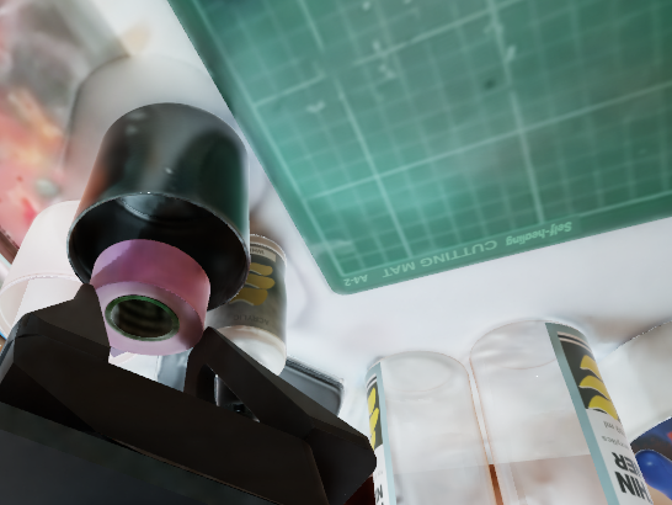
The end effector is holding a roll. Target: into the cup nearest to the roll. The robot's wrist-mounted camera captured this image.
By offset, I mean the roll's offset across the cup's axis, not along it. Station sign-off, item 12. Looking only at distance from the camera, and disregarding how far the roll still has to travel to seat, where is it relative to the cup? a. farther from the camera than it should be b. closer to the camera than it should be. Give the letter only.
a
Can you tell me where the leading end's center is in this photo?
(151, 280)
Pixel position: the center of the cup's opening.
(156, 261)
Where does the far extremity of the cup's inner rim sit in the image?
(146, 314)
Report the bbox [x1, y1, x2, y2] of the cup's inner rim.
[69, 195, 246, 316]
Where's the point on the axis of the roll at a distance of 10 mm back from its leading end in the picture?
(146, 302)
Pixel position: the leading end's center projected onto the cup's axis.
(154, 271)
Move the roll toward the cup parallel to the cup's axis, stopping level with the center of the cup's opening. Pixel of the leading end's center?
(152, 270)
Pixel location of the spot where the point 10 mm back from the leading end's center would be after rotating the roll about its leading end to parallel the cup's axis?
(147, 302)
